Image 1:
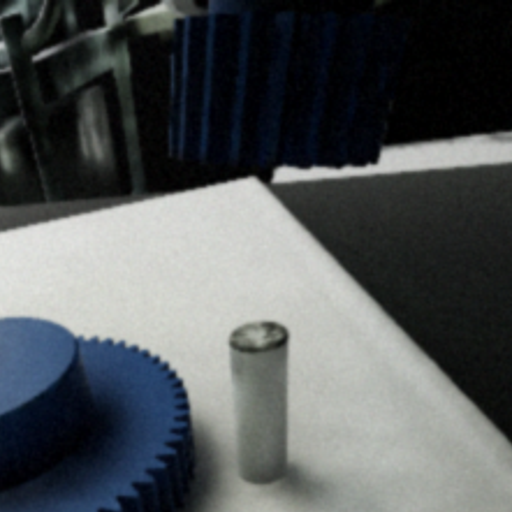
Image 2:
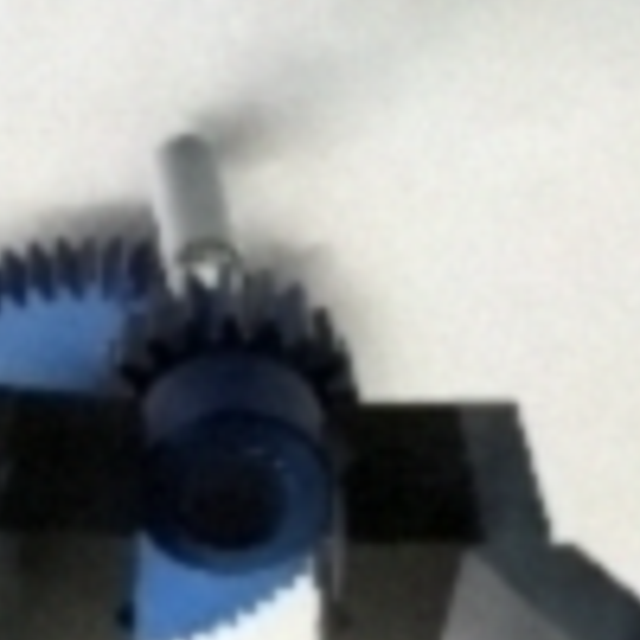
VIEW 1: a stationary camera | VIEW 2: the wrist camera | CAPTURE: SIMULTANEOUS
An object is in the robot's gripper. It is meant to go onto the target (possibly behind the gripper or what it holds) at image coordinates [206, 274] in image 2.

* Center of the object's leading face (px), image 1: (271, 156)
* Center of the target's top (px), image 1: (258, 334)
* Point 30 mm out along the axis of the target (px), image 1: (249, 20)
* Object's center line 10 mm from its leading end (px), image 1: (287, 28)
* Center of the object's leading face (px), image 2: (226, 376)
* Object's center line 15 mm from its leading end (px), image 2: (231, 461)
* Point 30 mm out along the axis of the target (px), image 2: (246, 476)
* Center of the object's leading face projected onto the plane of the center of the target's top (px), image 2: (203, 258)
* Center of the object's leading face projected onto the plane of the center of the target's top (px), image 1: (273, 329)

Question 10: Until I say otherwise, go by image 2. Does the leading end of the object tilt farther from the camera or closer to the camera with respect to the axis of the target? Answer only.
Farther

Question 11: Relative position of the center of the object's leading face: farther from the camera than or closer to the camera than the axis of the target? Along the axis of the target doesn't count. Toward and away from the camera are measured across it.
Closer

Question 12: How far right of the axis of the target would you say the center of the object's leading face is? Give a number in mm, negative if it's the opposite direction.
0.0

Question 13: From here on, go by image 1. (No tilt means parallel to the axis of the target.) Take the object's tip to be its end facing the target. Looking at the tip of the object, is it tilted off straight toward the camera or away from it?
Toward
